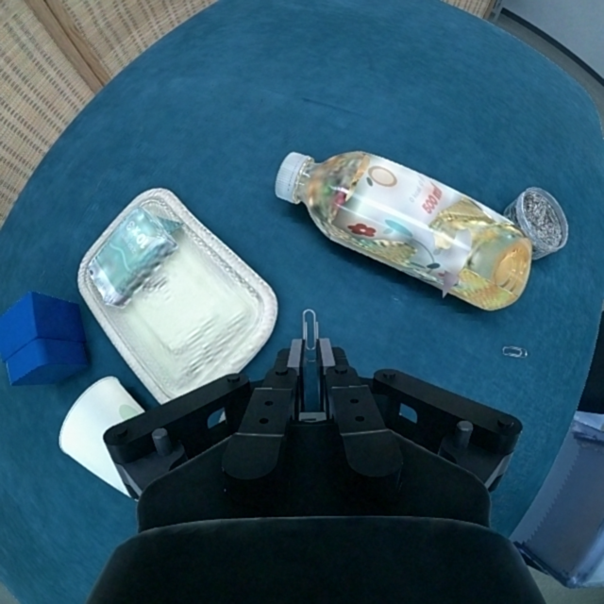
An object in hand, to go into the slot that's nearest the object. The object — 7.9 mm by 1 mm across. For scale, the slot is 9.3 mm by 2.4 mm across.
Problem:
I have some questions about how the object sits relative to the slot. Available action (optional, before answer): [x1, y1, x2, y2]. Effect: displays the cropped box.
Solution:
[230, 280, 410, 460]
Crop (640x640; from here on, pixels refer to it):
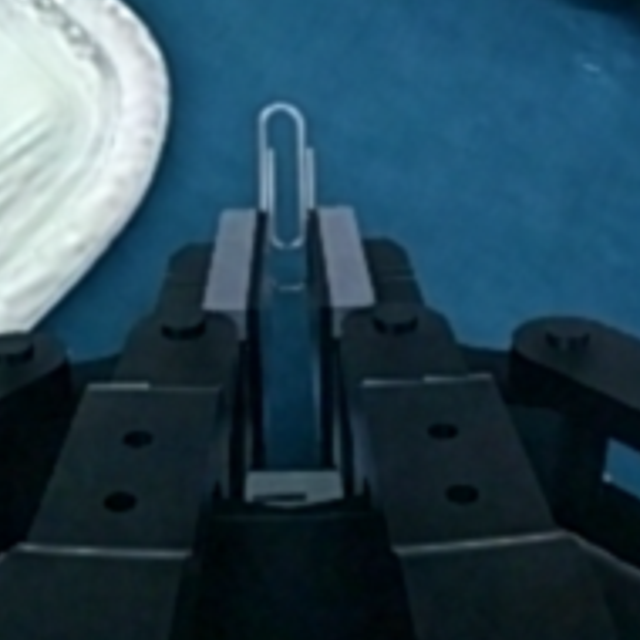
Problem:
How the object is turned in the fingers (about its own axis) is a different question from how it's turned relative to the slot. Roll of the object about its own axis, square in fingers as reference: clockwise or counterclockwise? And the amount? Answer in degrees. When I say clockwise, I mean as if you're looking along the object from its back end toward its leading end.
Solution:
Hard to tell from this view: somewhere between 23° clockwise and 8° counterclockwise. A closer look or another angle would help.
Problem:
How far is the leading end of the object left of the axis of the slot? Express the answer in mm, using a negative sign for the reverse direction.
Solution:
-2
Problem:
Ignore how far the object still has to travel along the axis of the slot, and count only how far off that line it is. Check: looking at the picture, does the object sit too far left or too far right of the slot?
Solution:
Too far right
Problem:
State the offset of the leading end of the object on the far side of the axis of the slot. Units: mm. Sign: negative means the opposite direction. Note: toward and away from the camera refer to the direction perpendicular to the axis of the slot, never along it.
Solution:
-1
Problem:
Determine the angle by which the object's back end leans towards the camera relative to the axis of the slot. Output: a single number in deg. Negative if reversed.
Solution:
-12
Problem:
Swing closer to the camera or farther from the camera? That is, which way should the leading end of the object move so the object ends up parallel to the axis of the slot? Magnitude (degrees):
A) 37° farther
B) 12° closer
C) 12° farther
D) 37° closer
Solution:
C
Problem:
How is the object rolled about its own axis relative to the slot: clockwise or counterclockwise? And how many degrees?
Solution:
Hard to tell from this view: probably between 7° clockwise and 24° counterclockwise. I'd look again from closer, or from another side.
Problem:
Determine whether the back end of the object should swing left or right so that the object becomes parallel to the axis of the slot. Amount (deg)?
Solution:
0°
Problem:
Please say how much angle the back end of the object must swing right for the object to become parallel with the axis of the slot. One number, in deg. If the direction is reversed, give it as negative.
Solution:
0
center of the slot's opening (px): [280, 497]
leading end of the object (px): [289, 292]
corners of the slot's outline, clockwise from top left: [252, 494], [308, 493], [308, 501], [251, 502]
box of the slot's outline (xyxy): [251, 493, 308, 502]
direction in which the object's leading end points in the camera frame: [0.03, 1.00, -0.02]
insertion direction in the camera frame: [0.03, 0.98, 0.20]
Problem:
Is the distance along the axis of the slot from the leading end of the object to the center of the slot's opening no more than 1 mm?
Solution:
no
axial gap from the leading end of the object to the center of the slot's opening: 38 mm
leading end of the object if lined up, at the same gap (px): [275, 289]
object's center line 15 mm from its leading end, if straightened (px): [287, 198]
